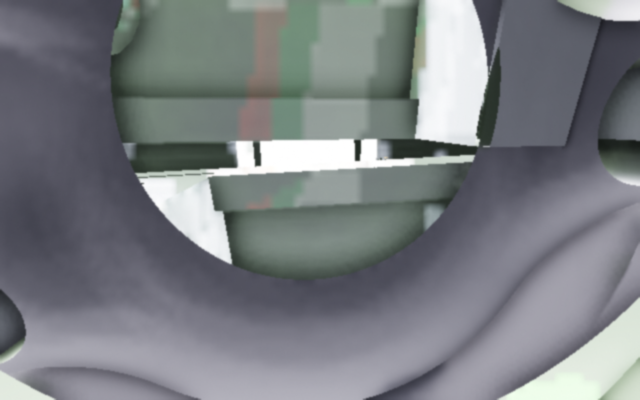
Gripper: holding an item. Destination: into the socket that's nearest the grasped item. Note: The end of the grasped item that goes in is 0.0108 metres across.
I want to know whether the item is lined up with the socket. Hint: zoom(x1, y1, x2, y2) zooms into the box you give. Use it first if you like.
zoom(260, 90, 360, 190)
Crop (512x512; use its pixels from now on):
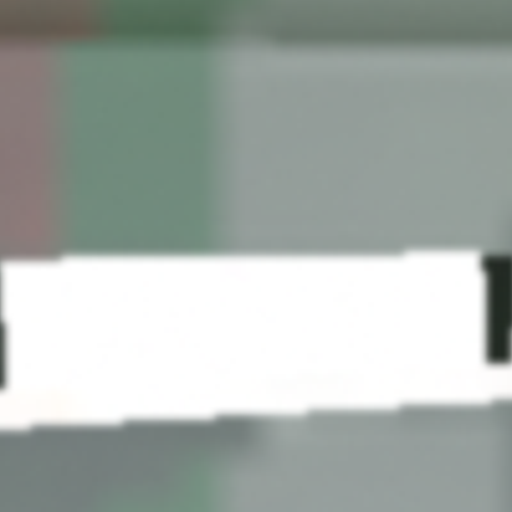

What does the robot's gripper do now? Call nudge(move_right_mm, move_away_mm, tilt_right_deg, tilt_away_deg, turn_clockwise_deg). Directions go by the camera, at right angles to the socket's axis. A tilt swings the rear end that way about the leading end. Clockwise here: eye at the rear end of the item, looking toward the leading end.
nudge(9.2, 4.3, -1, 8, 0)
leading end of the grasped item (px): [232, 261]
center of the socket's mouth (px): [313, 245]
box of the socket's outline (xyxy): [263, 216, 363, 271]
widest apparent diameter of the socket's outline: 101 px
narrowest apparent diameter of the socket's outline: 54 px
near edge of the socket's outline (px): [313, 217]
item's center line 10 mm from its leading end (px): [236, 336]
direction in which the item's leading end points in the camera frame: [-0.07, -0.90, 0.42]
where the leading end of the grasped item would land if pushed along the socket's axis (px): [231, 229]
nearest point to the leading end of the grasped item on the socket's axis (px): [315, 276]
